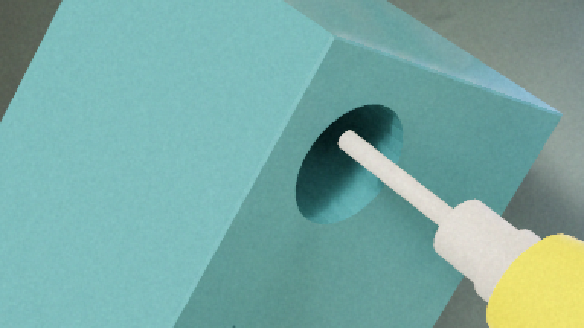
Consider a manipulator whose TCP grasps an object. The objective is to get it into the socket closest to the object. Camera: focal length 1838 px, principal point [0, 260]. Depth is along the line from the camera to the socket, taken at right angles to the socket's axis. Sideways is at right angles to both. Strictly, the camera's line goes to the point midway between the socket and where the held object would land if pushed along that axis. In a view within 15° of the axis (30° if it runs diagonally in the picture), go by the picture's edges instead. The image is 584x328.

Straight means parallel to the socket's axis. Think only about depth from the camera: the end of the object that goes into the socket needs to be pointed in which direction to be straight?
Away from the camera
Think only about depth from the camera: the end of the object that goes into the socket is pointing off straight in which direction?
Toward the camera
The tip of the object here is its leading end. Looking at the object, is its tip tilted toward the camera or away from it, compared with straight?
toward
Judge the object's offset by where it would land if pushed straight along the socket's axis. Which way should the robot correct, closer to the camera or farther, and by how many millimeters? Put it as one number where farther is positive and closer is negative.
+7.4 mm
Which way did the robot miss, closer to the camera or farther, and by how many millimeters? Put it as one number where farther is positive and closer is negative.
-7.4 mm
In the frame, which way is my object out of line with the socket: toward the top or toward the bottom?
top
